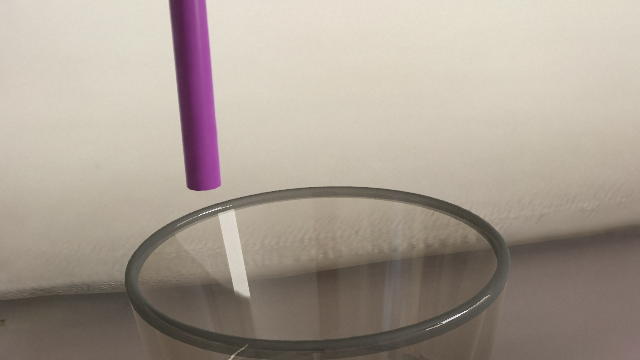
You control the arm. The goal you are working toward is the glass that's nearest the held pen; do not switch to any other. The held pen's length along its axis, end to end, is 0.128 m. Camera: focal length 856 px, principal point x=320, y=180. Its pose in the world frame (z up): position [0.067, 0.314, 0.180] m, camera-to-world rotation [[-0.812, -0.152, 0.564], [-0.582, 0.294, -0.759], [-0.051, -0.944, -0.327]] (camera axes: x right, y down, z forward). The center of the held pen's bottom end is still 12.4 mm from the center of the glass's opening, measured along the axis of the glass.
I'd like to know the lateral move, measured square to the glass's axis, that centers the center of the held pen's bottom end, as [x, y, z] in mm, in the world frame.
[-29.5, -4.7, 0.0]
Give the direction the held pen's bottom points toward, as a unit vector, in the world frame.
[0.01, 0.00, -1.00]
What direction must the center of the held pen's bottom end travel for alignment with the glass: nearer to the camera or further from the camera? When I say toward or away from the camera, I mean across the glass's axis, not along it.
nearer
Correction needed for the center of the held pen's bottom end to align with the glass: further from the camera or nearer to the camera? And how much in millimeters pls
nearer, 15.8 mm
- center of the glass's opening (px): x=316, y=248
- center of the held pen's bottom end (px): x=204, y=184
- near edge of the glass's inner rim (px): x=337, y=337
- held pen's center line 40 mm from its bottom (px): x=189, y=19
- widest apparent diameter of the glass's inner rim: 363 px
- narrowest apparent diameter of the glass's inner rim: 149 px
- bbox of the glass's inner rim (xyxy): [137, 188, 499, 338]
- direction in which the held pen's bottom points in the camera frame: [0.04, 0.94, 0.33]
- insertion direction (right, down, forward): [0.05, 0.94, 0.33]
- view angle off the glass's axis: 66°
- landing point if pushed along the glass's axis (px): x=209, y=232
